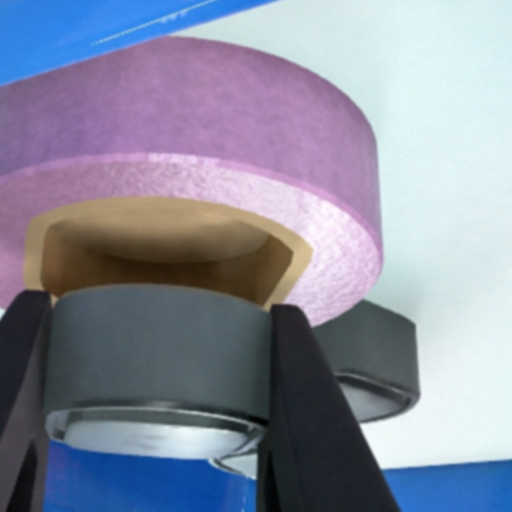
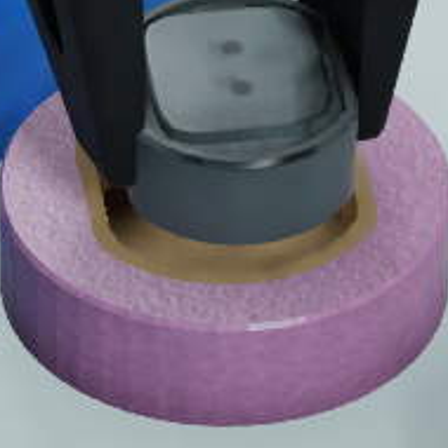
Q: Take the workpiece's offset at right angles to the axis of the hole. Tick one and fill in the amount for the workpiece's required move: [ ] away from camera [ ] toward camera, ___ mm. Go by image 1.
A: Toward camera, 2.7 mm

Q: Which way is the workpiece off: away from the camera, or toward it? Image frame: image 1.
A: away

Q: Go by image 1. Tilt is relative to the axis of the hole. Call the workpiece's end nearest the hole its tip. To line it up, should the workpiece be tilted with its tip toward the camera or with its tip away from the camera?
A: Tilt it 5° with its tip away from the camera.
